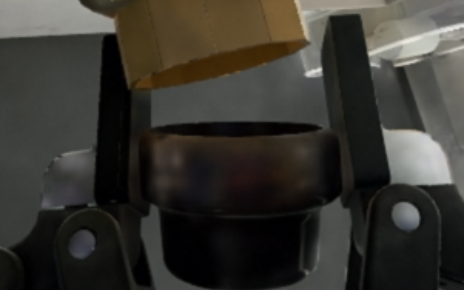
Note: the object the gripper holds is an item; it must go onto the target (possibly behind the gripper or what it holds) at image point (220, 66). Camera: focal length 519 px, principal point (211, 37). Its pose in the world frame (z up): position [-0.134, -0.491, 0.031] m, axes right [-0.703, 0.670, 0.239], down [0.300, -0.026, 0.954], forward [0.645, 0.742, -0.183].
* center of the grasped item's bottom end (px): (237, 127)
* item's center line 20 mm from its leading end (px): (238, 216)
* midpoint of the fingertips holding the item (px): (229, 35)
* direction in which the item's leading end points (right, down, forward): [-0.01, -1.00, 0.08]
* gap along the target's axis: 13 mm
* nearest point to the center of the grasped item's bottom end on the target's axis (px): (235, 127)
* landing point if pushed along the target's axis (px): (223, 73)
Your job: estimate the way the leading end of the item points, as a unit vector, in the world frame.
[-0.24, 0.08, -0.97]
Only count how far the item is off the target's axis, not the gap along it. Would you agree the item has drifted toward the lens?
No
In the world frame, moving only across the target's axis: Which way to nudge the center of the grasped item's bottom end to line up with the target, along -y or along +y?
-y
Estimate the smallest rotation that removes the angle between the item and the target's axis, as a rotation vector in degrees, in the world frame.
[-5, -14, 0]
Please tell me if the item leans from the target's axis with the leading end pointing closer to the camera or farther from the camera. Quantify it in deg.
5° closer
